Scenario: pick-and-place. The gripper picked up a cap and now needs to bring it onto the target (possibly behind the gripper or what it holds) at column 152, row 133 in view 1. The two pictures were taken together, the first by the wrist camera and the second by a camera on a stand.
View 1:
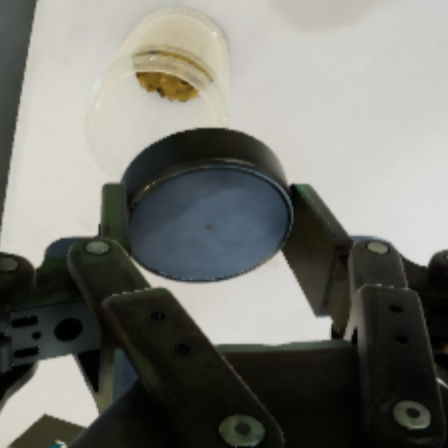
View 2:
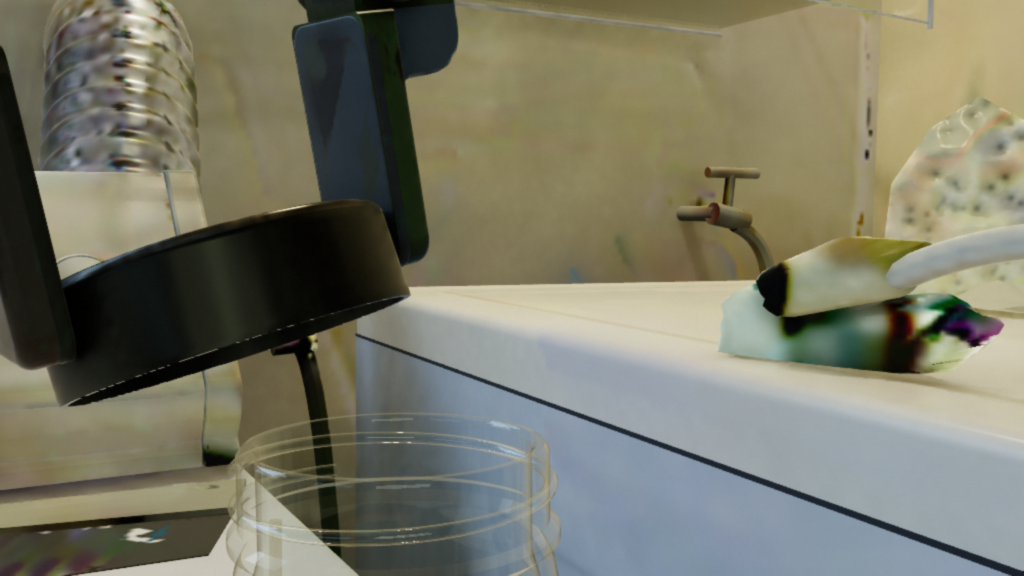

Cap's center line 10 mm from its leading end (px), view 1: (207, 218)
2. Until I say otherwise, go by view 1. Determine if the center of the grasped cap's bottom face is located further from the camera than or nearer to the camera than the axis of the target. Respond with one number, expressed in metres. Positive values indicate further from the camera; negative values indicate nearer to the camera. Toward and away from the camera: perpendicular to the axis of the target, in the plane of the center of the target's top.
+0.0101
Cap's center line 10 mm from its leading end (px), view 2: (222, 285)
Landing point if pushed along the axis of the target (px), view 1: (205, 177)
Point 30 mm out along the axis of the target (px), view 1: (136, 172)
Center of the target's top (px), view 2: (396, 439)
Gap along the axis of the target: 0.0127 m
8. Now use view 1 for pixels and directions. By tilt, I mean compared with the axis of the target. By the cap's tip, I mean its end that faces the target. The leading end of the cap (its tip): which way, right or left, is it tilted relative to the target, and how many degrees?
Left, 14°
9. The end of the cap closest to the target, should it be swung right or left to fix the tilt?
It should be swung right.
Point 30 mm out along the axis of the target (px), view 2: (397, 232)
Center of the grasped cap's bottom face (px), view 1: (203, 194)
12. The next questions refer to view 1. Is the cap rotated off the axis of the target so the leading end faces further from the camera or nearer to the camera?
Nearer
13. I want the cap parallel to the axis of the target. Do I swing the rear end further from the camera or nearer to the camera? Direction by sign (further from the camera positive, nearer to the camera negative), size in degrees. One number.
-15
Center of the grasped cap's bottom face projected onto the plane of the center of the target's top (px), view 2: (244, 438)
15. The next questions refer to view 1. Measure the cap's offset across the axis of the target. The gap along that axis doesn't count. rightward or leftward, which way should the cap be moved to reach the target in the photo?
leftward
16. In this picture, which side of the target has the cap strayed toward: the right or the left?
It has strayed toward the right.
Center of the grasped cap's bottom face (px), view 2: (244, 351)
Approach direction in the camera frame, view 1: [0.21, -0.39, 0.90]
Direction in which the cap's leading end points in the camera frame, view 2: [0.32, 0.95, -0.03]
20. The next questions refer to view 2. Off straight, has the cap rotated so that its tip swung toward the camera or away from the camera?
Toward the camera
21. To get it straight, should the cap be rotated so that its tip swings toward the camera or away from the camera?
Away from the camera
